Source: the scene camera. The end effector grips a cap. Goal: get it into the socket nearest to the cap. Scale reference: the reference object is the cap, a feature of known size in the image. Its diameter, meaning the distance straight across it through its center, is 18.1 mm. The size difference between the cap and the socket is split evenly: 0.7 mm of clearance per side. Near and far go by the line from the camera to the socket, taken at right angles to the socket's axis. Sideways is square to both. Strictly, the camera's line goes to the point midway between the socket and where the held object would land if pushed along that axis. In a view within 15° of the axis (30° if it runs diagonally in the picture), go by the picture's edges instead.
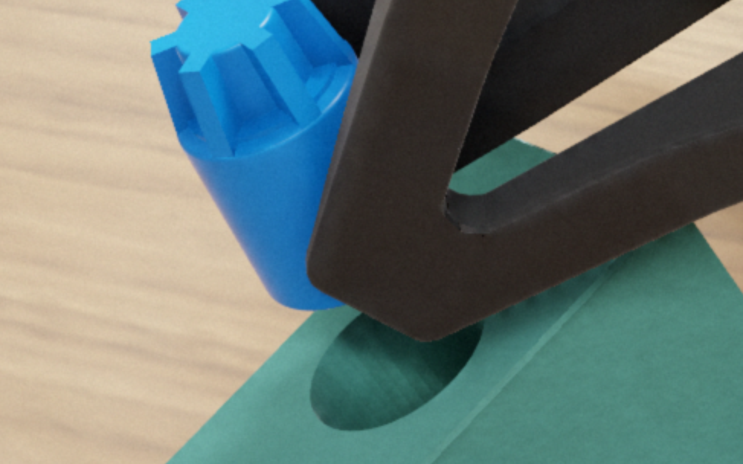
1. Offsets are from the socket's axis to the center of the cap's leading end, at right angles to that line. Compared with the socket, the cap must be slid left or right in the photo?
Left
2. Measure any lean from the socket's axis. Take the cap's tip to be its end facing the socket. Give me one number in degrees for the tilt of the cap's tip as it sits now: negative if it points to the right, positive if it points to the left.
+7°
